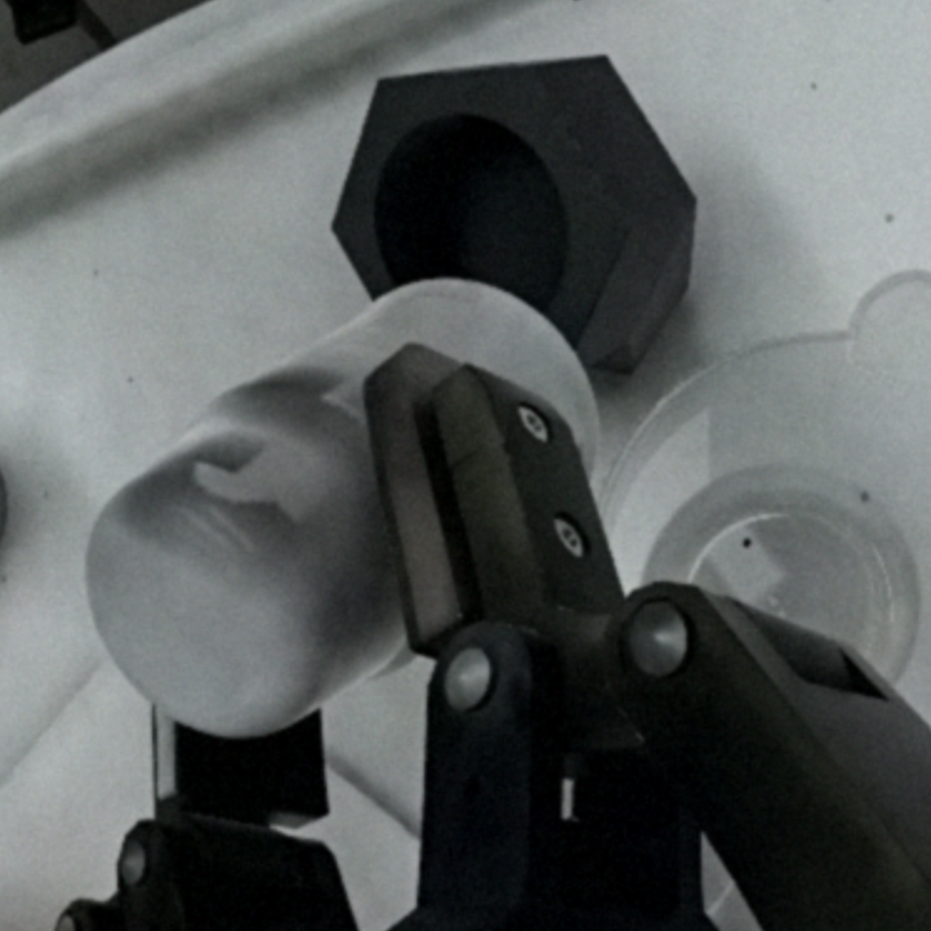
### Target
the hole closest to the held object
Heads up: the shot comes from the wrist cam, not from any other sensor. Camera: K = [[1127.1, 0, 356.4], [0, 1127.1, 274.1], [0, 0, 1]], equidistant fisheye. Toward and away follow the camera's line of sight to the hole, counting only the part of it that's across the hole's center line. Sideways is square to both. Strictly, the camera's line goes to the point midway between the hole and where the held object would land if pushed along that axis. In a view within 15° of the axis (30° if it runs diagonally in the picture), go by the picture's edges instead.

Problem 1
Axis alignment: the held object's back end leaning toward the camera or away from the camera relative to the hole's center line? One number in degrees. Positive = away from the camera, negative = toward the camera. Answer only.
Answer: -10
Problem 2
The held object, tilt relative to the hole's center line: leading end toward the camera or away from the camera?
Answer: Away
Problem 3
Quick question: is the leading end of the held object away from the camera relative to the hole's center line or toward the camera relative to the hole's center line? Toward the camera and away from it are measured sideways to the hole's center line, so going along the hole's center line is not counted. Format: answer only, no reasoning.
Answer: Toward
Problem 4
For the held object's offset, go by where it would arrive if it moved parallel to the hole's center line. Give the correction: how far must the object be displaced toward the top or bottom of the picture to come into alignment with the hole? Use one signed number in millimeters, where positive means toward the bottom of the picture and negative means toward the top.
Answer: -29.6 mm
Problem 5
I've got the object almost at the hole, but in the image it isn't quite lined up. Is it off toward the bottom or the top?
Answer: bottom
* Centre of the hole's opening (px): (465, 228)
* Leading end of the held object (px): (460, 421)
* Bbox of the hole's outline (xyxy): [374, 113, 567, 340]
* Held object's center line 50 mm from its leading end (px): (284, 550)
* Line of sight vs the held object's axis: 30°
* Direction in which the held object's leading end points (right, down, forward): [0.48, -0.19, 0.86]
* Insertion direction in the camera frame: [0.62, -0.22, 0.75]
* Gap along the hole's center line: 48.0 mm
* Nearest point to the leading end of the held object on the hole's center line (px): (304, 285)
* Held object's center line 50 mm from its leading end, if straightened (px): (228, 552)
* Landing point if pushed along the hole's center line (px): (603, 337)
